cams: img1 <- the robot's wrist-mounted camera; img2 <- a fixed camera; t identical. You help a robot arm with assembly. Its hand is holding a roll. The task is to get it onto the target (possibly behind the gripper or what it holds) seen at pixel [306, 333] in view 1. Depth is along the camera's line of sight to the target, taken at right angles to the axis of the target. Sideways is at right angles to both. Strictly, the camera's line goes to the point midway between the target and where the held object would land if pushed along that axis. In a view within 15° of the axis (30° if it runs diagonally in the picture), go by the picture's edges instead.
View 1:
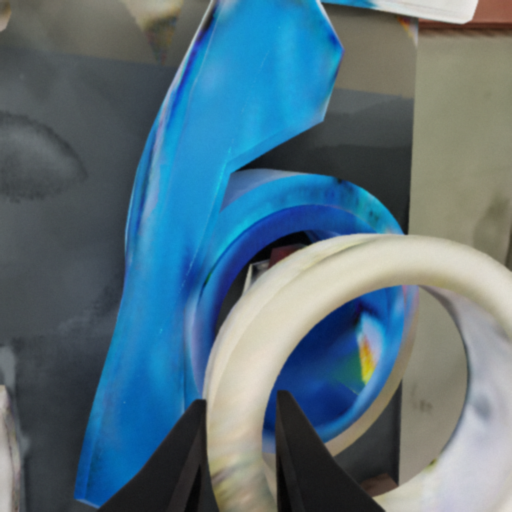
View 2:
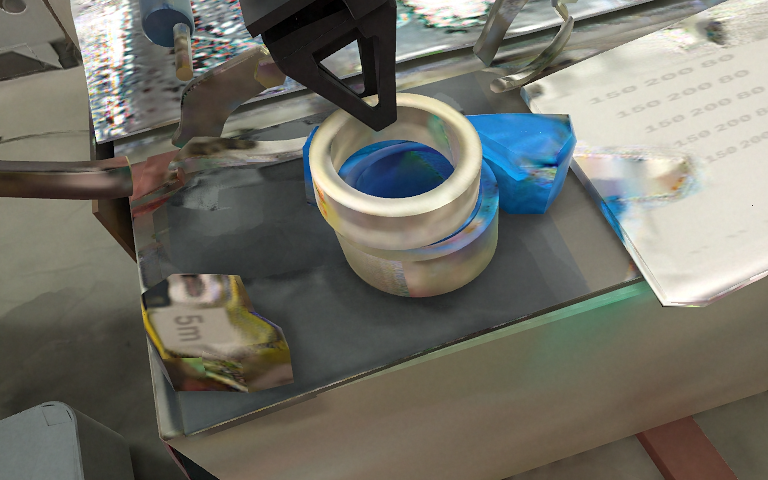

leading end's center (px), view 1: (363, 389)
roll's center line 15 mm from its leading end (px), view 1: (389, 410)
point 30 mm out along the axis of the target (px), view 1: (352, 365)
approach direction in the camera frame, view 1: [-0.33, -0.14, 0.93]
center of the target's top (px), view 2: (411, 190)
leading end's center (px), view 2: (396, 182)
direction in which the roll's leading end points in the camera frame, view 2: [0.04, 0.62, 0.78]
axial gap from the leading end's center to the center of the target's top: 23.5 mm
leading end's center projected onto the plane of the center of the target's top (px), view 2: (398, 206)
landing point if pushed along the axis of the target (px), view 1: (326, 361)
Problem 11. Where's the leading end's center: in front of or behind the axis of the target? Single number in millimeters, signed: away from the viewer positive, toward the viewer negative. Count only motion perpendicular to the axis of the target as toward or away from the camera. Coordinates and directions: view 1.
13.7
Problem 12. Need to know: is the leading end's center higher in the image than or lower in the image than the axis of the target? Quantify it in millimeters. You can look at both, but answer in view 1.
3.7 mm lower
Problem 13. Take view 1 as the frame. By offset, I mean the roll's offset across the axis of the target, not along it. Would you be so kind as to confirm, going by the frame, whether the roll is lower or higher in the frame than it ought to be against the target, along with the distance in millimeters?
Lower, 3.7 mm
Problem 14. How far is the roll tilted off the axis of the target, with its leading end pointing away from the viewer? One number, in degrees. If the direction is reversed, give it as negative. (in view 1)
6
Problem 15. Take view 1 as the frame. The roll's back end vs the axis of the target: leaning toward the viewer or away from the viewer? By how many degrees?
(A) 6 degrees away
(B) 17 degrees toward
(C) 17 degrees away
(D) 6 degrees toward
D
